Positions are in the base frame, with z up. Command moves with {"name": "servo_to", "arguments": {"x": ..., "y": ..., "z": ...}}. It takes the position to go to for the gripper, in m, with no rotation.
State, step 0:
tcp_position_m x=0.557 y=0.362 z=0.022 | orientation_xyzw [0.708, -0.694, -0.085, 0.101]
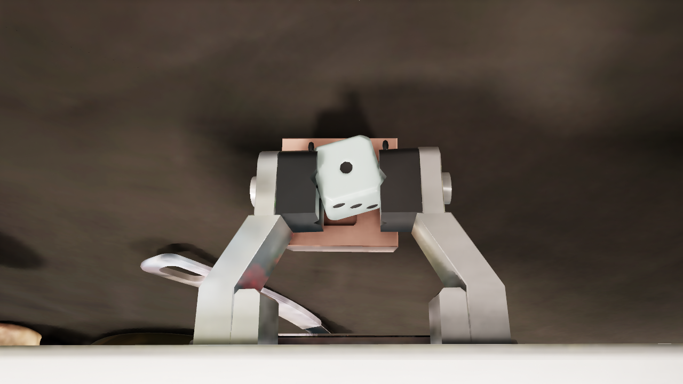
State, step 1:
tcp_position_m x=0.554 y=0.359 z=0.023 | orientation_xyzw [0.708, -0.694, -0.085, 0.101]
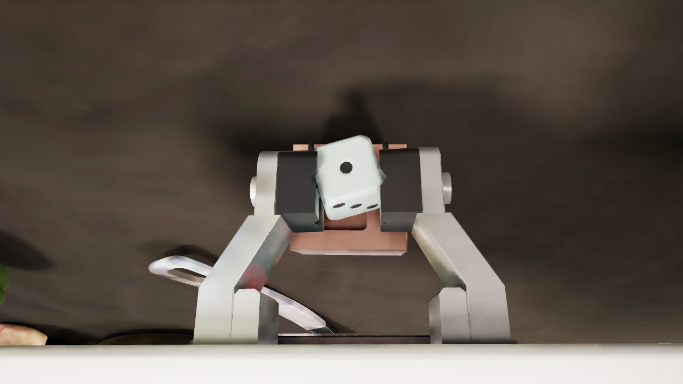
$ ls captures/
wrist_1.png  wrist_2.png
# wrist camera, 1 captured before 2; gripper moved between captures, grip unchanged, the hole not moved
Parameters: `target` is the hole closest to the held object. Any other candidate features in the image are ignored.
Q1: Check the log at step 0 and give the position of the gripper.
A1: x=0.557 y=0.362 z=0.022
